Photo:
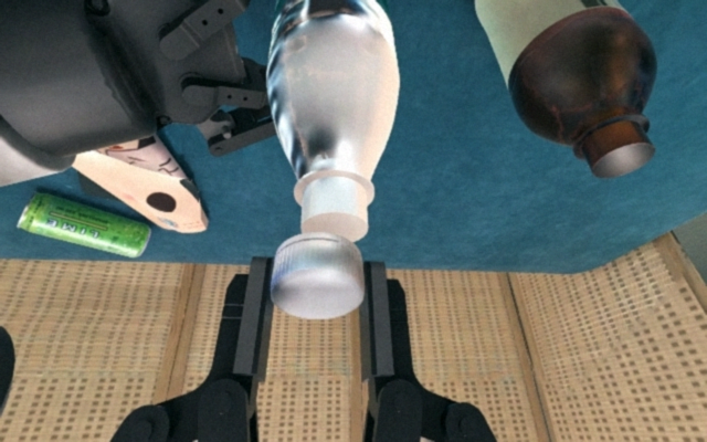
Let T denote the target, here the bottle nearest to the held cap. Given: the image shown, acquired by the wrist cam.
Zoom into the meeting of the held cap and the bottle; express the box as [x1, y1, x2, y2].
[230, 150, 380, 300]
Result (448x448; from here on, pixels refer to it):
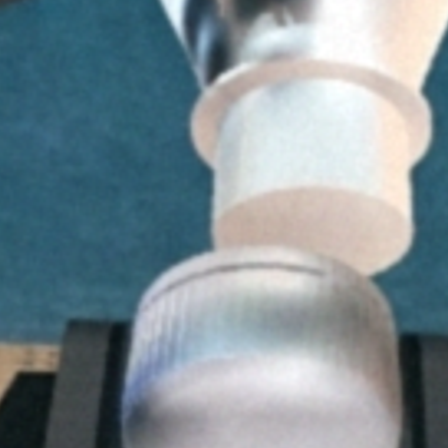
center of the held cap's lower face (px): (266, 326)
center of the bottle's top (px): (312, 240)
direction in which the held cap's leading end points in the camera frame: [-0.04, -0.74, 0.67]
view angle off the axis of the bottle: 61 degrees
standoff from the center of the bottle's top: 8.6 mm
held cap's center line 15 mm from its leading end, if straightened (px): (264, 442)
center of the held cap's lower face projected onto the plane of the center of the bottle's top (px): (267, 265)
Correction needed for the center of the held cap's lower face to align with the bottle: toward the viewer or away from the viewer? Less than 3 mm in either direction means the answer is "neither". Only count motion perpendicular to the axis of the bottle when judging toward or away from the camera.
toward
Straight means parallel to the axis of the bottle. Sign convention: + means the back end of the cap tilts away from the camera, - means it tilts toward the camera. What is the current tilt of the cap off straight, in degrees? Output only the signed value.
-11
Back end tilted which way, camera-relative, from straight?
Toward the camera.
